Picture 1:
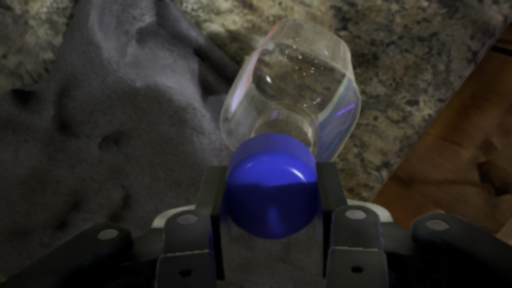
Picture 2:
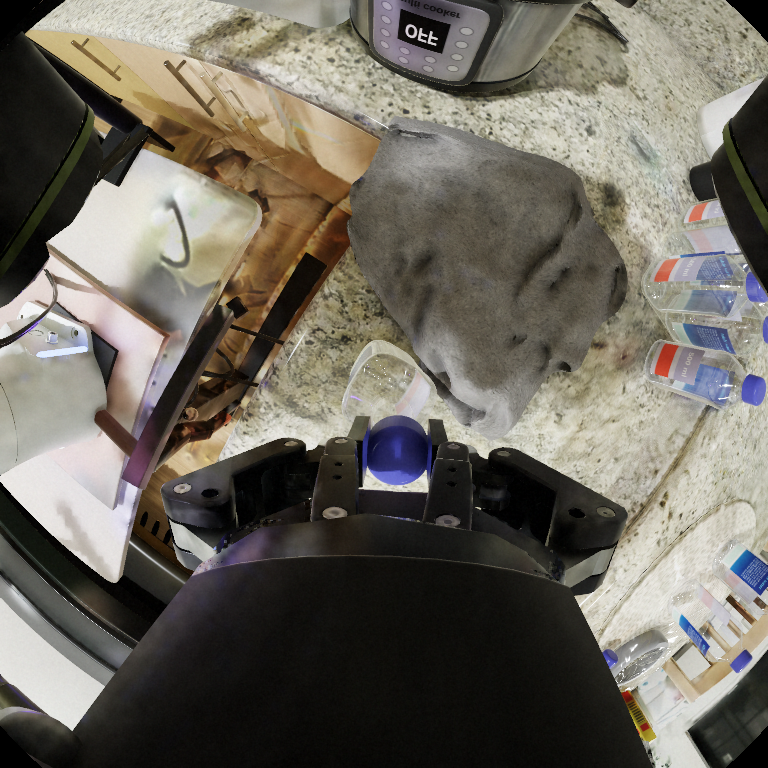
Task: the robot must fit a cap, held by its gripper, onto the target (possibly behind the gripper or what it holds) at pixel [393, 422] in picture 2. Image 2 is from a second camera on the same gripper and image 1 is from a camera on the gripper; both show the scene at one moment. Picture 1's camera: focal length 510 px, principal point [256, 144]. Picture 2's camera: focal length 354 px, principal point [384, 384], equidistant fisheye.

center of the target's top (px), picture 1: [279, 149]
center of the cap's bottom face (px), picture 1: [272, 175]
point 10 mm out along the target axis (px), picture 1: [277, 158]
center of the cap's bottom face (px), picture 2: [397, 443]
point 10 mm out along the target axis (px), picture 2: [395, 427]
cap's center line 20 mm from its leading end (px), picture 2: [397, 459]
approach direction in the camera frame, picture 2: [-0.04, -0.21, 0.98]
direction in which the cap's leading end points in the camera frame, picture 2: [0.05, -0.20, 0.98]
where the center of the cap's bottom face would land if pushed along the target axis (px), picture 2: [393, 425]
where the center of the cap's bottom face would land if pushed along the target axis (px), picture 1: [279, 145]
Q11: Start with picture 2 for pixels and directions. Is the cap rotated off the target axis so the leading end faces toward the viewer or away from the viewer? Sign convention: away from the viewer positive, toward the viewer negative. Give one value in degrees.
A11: 1
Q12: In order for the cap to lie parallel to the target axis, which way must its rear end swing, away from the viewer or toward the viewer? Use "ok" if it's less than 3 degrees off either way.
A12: ok
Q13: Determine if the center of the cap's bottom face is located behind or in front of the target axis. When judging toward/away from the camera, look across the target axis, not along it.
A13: behind
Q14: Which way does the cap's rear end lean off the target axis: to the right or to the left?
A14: left
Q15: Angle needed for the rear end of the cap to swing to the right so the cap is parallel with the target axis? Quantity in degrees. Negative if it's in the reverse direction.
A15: 5
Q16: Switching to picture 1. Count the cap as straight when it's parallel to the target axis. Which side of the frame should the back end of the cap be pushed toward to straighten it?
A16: Left
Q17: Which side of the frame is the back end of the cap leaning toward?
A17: Right
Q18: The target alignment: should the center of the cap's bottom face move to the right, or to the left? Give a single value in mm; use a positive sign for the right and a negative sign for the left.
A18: 0.5
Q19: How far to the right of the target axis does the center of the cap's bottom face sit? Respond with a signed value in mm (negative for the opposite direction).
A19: -0.5
